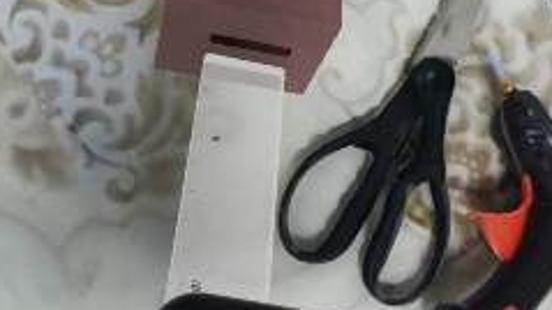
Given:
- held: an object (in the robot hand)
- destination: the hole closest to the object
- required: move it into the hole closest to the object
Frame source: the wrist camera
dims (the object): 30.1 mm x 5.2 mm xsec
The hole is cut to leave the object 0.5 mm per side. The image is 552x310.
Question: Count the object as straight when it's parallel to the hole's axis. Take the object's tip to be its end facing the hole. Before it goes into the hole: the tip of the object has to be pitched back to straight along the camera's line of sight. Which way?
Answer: Toward the lens
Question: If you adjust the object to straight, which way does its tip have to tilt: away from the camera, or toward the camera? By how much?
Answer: Toward the camera, 5 degrees
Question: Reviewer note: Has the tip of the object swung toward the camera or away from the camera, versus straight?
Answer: The tip has swung 5° away from the camera.
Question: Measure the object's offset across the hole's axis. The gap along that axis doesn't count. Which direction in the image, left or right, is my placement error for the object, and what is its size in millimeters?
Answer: Left, 1.6 mm
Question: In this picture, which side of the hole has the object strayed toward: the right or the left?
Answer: It has strayed toward the left.
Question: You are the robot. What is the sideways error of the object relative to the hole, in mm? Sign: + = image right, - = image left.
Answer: -1.6 mm
